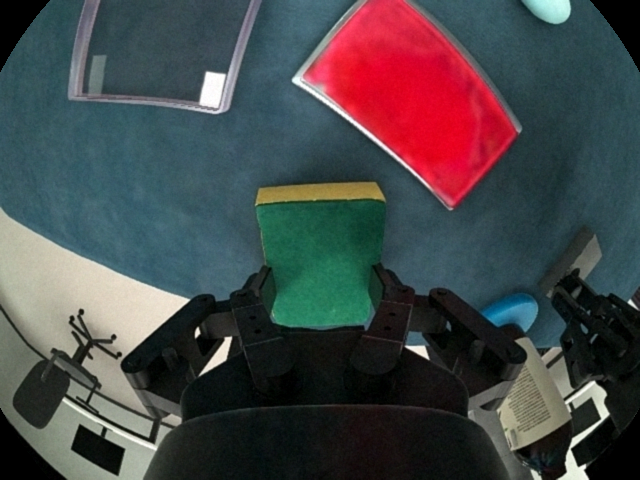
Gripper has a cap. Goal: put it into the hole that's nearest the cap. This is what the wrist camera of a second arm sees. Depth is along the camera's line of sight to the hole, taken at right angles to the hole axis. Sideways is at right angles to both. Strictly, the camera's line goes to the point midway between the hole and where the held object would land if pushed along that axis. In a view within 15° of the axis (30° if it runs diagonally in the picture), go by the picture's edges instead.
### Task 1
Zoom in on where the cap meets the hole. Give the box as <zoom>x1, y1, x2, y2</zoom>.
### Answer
<zoom>530, 230, 630, 330</zoom>
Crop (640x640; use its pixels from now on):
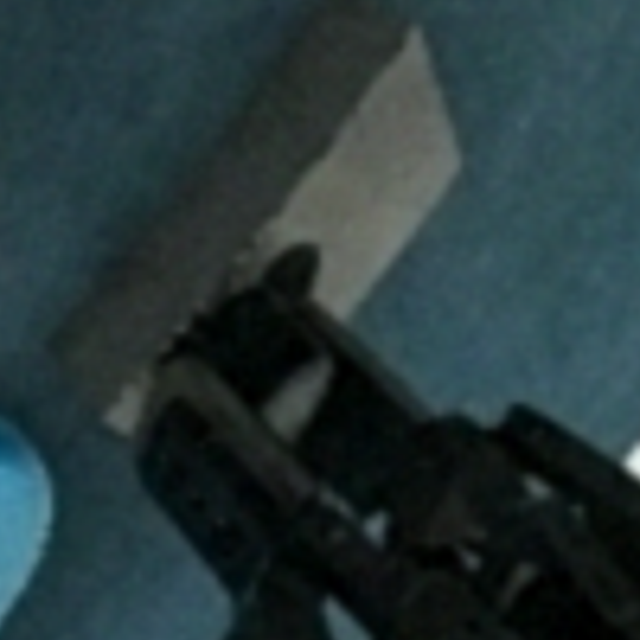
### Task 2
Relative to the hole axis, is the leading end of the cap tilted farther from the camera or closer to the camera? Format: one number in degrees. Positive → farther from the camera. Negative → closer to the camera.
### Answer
-1
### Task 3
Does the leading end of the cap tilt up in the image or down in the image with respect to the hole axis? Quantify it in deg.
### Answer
2° down
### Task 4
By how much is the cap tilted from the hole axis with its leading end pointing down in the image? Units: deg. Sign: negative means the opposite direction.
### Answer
2
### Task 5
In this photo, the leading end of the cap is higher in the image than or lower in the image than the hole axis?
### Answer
Lower
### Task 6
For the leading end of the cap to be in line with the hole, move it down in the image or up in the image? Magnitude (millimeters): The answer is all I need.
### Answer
11.1 mm up
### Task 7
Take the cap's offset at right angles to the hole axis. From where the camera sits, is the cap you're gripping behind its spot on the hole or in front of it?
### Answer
In front
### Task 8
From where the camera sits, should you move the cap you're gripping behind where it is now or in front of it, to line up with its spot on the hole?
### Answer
Behind
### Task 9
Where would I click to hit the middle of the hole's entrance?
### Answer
(262, 316)
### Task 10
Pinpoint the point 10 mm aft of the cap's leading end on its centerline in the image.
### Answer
(247, 390)
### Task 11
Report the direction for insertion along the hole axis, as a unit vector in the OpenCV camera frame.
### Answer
[-0.01, -0.54, 0.84]
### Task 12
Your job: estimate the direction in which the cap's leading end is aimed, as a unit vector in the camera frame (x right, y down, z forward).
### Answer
[-0.04, -0.52, 0.85]
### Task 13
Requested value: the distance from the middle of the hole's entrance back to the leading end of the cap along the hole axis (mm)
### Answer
1.5
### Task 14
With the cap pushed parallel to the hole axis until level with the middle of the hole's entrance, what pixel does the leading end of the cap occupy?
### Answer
(209, 347)
